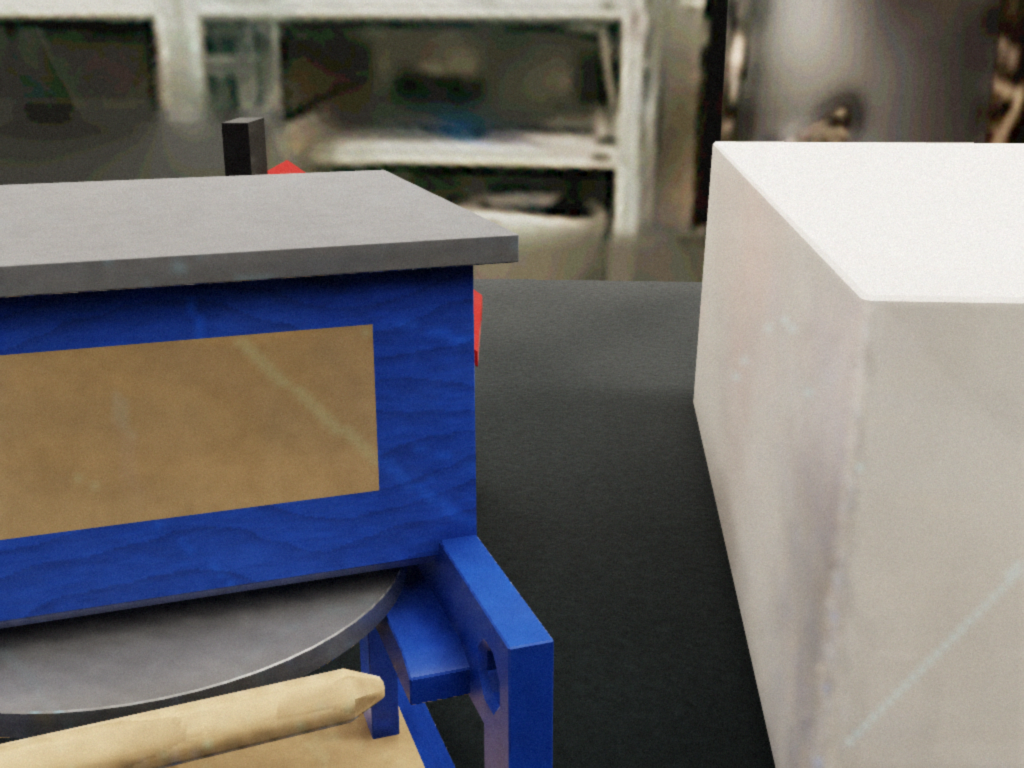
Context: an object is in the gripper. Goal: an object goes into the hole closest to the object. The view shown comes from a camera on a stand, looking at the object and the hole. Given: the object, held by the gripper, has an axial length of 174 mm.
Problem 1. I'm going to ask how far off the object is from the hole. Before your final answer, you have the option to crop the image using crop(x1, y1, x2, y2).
crop(220, 388, 600, 768)
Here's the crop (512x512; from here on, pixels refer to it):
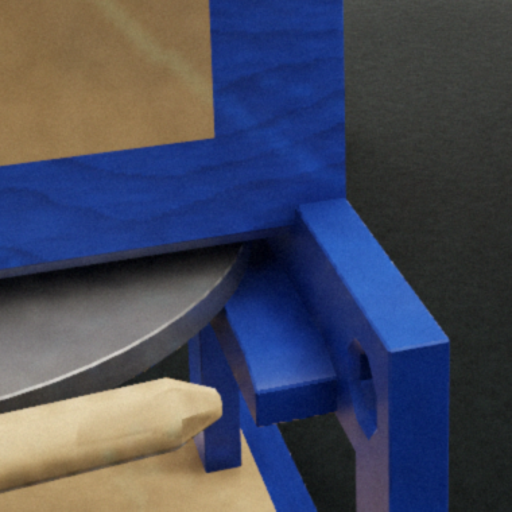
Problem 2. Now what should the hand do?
Swing the object's rear end 8° away from the camera, pivoting on its leading end. Shift the object 1.6 mm down in the image and 4.0 mm away from the camera. Then slide it straight in.
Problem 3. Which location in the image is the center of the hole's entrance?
(362, 388)
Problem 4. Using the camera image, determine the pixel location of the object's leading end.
(218, 403)
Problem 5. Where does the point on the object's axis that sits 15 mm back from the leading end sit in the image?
(96, 431)
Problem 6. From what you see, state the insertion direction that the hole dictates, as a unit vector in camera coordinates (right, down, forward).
[0.95, -0.11, 0.31]
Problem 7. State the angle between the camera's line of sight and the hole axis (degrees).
76
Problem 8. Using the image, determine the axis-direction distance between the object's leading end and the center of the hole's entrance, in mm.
19.0
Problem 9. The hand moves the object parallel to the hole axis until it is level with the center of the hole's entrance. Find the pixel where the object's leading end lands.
(368, 373)
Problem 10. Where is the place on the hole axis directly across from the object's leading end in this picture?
(215, 417)
